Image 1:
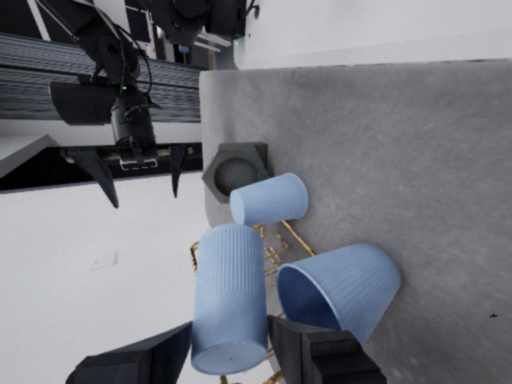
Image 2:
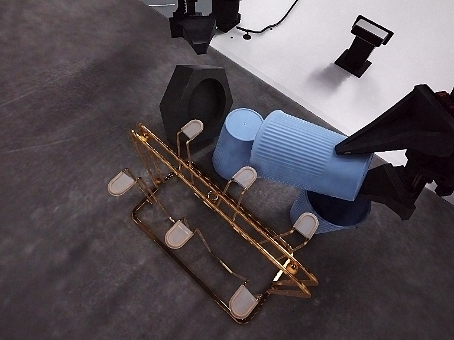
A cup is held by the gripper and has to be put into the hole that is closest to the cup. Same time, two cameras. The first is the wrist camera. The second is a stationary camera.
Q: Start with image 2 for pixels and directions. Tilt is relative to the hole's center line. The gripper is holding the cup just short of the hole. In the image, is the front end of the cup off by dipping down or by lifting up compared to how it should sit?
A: down
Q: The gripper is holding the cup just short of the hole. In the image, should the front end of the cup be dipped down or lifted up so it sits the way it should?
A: up
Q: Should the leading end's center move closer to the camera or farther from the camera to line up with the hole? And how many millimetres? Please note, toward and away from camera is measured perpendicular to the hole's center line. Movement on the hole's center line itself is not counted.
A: 27.8 mm farther
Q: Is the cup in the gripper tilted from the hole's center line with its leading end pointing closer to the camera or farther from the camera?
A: Closer
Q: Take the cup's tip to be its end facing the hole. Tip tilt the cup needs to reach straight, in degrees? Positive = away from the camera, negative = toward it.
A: +2°
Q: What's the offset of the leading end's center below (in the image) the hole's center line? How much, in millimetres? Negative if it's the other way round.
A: +22.1
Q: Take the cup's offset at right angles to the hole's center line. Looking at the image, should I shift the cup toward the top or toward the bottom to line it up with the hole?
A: Shift it toward the top of the image.
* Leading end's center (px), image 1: (231, 249)
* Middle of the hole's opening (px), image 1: (236, 179)
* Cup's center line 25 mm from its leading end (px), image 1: (231, 265)
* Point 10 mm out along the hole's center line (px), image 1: (236, 181)
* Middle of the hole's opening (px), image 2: (208, 106)
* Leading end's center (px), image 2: (269, 144)
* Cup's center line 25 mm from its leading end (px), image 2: (288, 150)
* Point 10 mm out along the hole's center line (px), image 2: (212, 108)
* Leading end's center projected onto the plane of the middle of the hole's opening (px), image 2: (191, 116)
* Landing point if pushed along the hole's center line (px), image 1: (232, 194)
